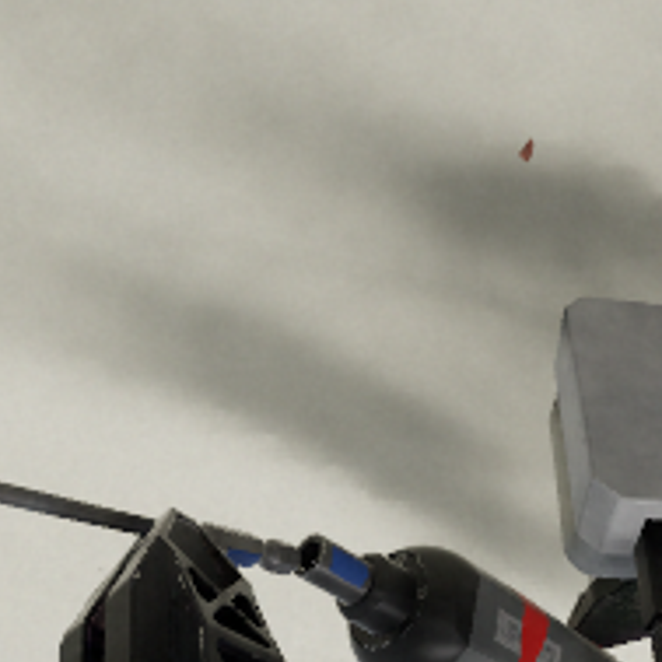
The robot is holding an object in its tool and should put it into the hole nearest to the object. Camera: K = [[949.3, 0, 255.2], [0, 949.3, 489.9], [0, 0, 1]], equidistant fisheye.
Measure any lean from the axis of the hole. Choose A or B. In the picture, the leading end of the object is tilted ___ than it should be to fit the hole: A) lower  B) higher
B
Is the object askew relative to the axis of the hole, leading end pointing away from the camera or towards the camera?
away
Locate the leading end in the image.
(290, 559)
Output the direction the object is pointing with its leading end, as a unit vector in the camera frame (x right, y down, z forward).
[0.66, 0.20, 0.72]
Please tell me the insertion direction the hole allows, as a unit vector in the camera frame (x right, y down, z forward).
[0.75, 0.45, 0.49]
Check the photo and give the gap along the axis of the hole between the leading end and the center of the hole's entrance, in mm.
3.3
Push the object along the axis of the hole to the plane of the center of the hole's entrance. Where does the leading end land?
(302, 566)
